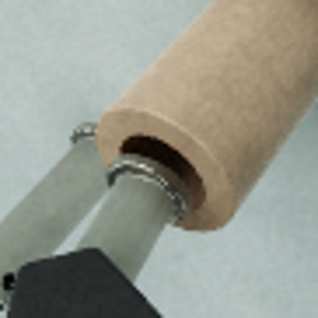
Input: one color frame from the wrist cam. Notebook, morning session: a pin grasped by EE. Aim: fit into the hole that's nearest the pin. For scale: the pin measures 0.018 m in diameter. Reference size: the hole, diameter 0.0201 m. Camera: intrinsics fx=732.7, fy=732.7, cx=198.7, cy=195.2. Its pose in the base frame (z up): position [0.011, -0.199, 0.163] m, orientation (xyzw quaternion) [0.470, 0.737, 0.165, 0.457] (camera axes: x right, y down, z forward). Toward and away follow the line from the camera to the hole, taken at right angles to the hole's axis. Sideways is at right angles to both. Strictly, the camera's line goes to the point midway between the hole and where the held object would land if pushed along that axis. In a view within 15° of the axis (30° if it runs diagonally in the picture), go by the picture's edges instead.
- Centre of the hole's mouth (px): [162, 174]
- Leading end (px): [152, 184]
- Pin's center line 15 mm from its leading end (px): [117, 243]
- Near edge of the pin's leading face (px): [167, 165]
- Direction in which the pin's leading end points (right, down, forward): [0.40, -0.76, 0.51]
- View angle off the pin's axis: 60°
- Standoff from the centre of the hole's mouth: 0.0014 m
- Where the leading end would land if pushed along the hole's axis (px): [156, 179]
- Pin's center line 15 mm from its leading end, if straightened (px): [108, 236]
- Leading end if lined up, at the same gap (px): [158, 179]
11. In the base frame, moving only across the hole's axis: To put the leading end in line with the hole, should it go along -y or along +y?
+y
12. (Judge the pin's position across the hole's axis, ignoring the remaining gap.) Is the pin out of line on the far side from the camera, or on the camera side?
On the far side from the camera, 3.0 mm.
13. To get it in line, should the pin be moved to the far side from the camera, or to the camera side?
To the camera side, 3.0 mm.
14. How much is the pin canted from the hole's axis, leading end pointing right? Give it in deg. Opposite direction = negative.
-8
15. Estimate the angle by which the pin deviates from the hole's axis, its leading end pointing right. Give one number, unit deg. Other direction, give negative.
-8
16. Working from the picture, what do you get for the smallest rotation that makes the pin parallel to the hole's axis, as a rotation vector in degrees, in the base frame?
[8, -2, 0]
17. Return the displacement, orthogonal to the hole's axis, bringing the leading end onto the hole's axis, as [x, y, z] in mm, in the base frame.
[-2.8, 1.1, 0.0]
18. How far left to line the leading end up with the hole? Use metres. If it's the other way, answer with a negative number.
-0.0003
